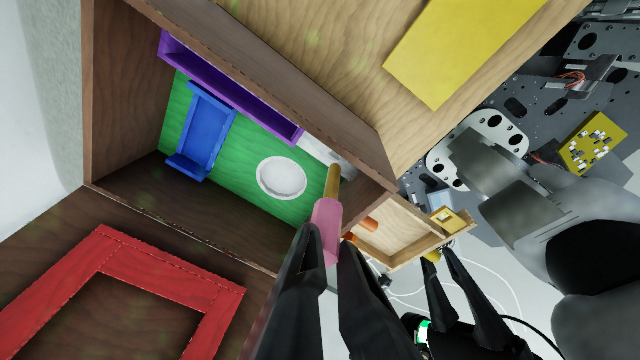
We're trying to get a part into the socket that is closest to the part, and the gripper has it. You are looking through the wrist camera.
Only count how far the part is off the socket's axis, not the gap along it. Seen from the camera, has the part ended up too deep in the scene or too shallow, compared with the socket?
Too shallow
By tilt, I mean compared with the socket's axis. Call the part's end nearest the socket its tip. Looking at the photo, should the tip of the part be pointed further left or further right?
It should be pointed further left.
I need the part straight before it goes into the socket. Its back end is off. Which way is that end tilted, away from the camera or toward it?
Away from the camera.
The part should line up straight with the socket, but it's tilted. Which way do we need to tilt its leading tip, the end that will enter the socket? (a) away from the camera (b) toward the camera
a
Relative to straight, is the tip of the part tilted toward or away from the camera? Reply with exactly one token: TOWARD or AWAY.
TOWARD
